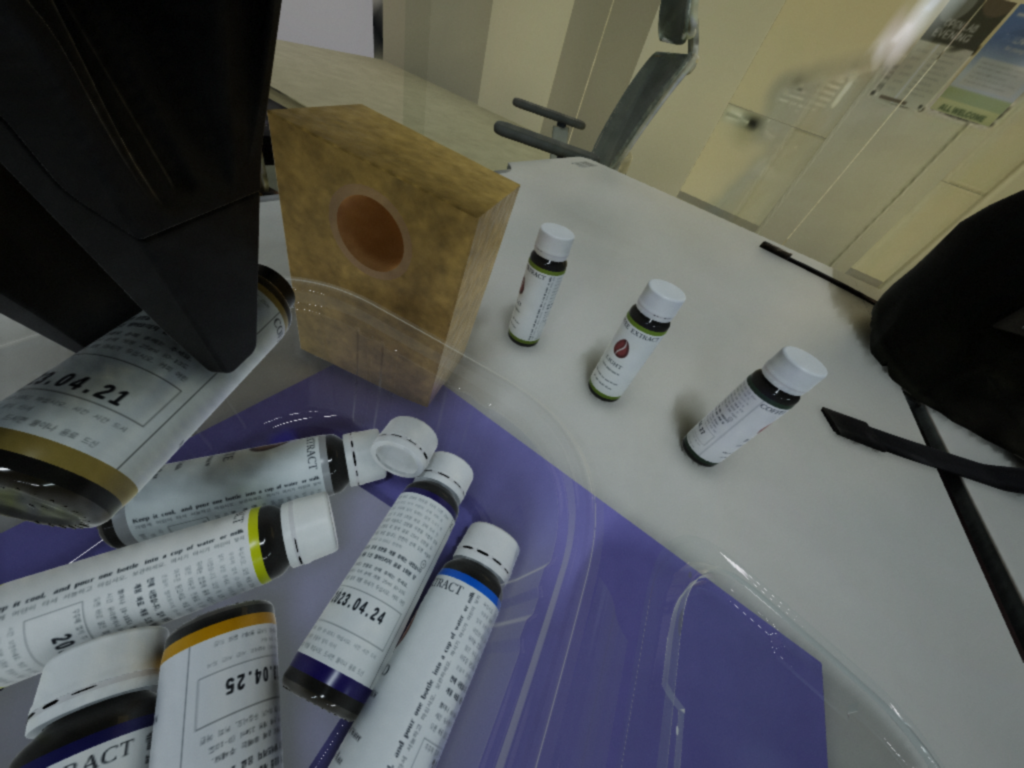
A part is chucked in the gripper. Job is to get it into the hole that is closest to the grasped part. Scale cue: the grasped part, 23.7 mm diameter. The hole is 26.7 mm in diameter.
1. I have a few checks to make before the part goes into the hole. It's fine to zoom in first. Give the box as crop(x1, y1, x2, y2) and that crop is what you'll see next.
crop(0, 60, 590, 650)
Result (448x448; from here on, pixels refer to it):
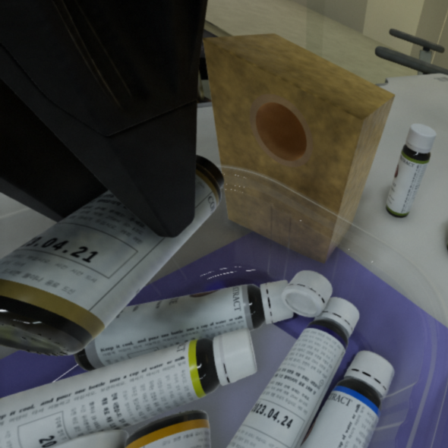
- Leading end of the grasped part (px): (203, 173)
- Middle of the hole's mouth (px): (281, 133)
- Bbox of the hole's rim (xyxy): [255, 102, 306, 160]
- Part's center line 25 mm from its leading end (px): (159, 210)
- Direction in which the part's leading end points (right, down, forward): [0.08, -0.70, 0.71]
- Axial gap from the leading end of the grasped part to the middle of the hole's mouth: 0.0355 m
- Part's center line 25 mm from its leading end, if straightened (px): (143, 205)
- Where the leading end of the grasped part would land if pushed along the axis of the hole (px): (260, 143)
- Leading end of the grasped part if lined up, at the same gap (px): (226, 163)

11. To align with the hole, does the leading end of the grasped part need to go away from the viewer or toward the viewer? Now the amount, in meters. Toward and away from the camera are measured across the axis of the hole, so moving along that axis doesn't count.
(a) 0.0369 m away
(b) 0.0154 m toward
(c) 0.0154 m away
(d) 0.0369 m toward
b

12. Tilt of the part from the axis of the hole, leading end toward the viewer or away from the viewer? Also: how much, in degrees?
10 degrees away

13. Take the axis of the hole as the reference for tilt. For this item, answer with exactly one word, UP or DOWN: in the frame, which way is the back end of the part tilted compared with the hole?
DOWN

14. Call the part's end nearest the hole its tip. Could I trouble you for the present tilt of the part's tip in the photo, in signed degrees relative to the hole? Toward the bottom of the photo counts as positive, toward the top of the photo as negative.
-8°
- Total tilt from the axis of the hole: 12 degrees
